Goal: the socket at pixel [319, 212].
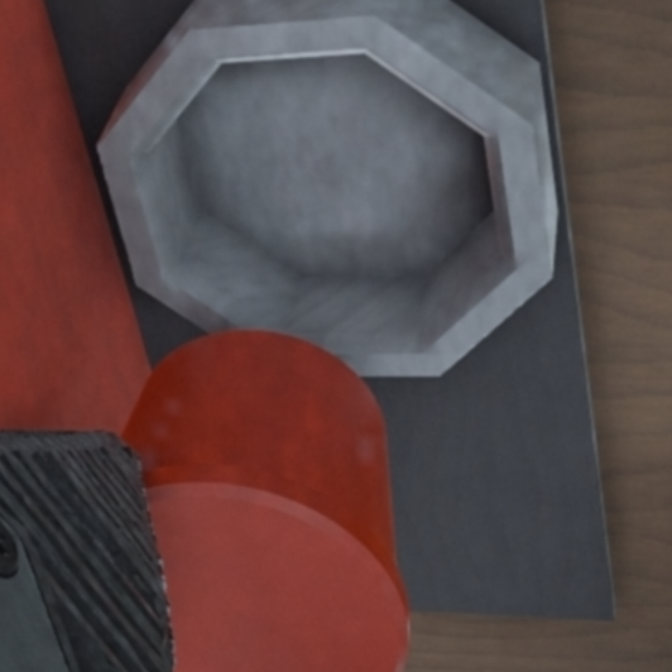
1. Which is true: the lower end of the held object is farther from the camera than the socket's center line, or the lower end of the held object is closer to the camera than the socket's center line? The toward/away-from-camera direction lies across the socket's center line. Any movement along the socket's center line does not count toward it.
farther
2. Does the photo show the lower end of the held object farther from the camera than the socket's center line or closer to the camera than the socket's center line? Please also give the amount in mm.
27.9 mm farther
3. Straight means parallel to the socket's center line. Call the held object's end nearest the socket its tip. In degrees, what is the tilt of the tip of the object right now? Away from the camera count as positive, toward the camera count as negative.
+6°
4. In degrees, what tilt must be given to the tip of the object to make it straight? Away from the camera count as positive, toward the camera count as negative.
-6°
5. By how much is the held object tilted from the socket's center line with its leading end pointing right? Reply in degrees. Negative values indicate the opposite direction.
-4
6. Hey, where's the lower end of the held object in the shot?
[260, 430]
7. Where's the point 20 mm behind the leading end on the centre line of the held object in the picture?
[240, 540]
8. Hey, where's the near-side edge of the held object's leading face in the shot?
[287, 332]
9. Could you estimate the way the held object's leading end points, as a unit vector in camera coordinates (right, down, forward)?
[0.19, -0.46, 0.87]
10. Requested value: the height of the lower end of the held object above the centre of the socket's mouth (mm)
11.3
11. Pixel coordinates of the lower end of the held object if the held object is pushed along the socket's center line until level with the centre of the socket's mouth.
[277, 371]
